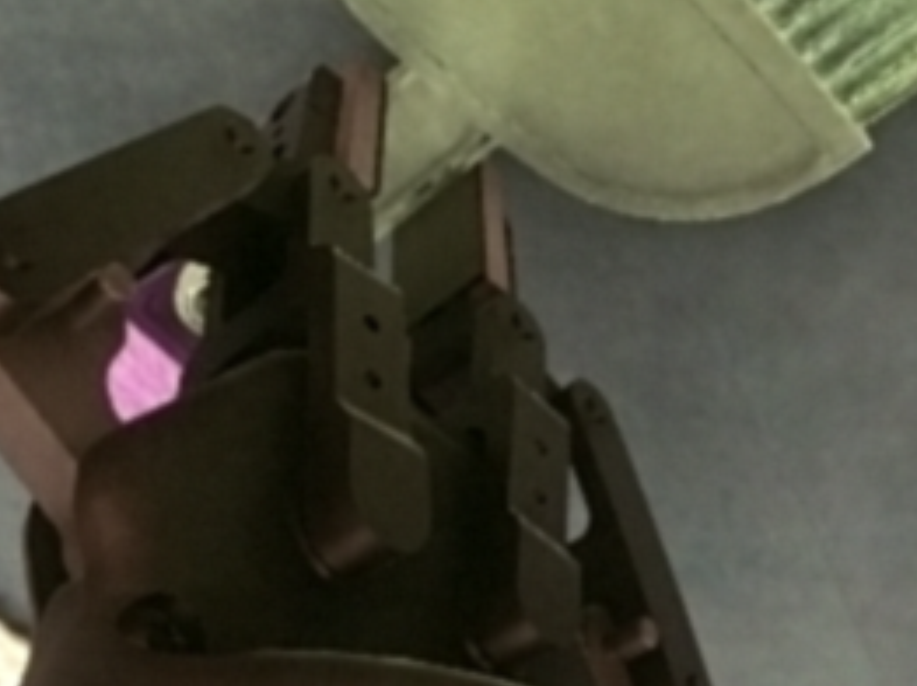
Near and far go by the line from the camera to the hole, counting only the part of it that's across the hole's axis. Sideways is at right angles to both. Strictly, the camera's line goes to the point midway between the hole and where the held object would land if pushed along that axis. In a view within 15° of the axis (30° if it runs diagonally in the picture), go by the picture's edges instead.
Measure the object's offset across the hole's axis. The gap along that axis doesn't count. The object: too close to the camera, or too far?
Too far
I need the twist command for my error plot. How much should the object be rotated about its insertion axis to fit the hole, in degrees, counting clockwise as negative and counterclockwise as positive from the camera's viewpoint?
-12°
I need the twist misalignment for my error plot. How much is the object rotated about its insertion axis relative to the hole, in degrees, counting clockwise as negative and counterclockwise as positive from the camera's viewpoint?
12°
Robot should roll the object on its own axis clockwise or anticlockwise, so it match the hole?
clockwise
